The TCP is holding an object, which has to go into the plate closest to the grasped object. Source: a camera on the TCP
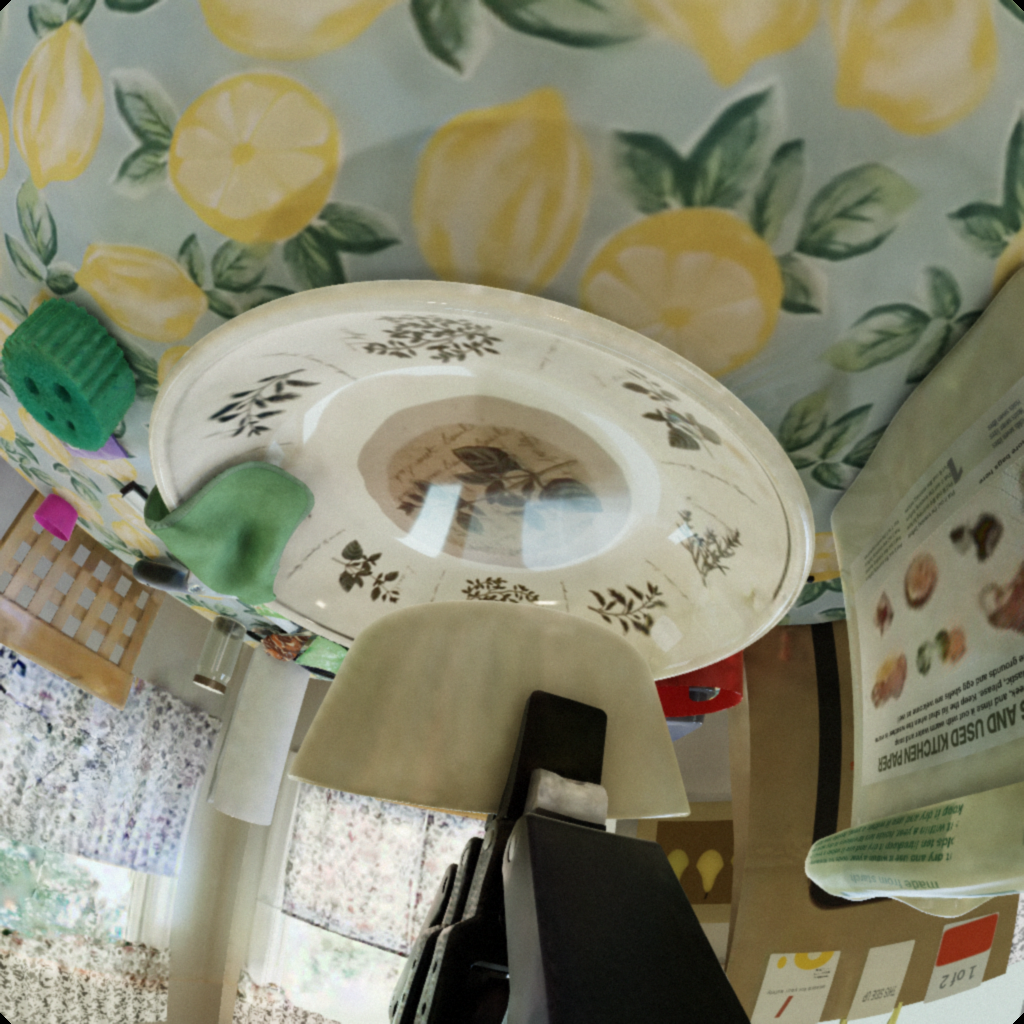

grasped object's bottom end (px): (502, 650)
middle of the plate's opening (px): (455, 594)
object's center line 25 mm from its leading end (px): (496, 709)
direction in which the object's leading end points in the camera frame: [0.08, -0.81, 0.58]
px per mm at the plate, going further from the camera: 0.8
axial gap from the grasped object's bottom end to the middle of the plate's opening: 35.5 mm
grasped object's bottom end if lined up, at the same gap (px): (441, 661)
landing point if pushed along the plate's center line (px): (514, 575)

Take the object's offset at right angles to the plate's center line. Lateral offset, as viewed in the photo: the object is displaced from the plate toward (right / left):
Right

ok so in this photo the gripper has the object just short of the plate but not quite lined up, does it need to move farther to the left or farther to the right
farther to the left

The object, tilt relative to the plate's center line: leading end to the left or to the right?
left

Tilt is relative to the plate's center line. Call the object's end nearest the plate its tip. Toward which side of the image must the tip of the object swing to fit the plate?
Right

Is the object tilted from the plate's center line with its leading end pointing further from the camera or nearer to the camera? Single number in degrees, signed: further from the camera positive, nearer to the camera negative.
1

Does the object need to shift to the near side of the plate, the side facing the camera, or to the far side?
far

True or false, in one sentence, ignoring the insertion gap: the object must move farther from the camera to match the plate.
True, it must move farther from the camera.
